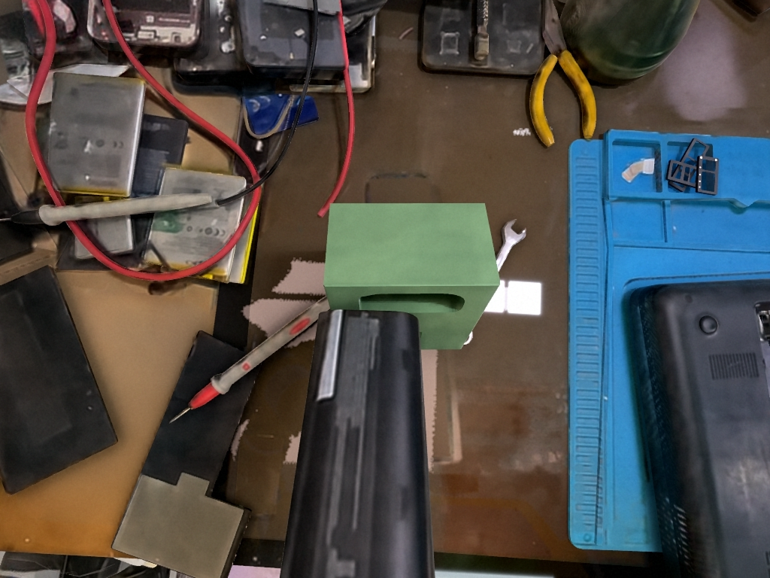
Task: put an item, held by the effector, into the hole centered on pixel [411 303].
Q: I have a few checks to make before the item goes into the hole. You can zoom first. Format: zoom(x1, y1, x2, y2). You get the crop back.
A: zoom(130, 148, 560, 578)
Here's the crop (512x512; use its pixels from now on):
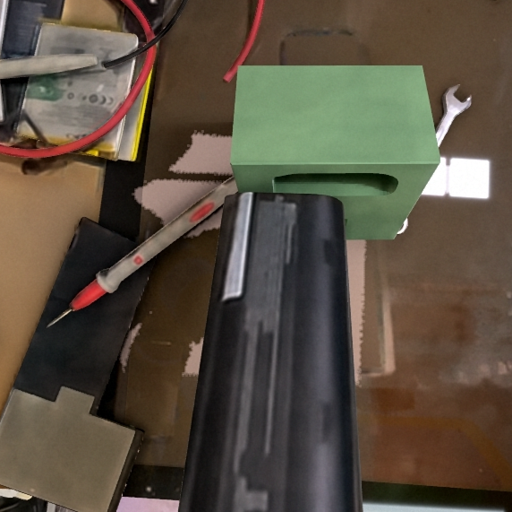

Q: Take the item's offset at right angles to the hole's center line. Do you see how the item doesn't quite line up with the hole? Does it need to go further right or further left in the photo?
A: It needs to go further right.

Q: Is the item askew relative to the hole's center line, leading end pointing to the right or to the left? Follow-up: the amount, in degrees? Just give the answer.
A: right, 1°

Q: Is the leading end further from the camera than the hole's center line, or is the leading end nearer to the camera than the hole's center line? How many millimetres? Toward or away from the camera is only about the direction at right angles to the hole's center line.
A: further, 9.3 mm

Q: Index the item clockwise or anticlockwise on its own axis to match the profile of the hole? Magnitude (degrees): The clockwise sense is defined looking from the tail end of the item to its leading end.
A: anticlockwise, 2°

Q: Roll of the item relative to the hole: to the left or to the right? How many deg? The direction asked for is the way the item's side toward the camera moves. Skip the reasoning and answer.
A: right, 2°

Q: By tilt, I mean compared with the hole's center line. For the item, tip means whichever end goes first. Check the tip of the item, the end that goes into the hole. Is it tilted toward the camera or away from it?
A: Away from it

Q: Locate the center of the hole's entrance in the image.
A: (335, 185)

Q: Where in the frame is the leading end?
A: (285, 204)

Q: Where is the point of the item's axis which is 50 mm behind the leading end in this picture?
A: (279, 338)

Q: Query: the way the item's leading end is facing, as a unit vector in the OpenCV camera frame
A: [0.01, -0.79, 0.62]

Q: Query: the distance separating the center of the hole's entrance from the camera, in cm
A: 15.7 cm

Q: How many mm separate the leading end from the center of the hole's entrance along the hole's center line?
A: 3.5 mm

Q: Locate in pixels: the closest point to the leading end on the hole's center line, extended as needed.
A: (335, 193)
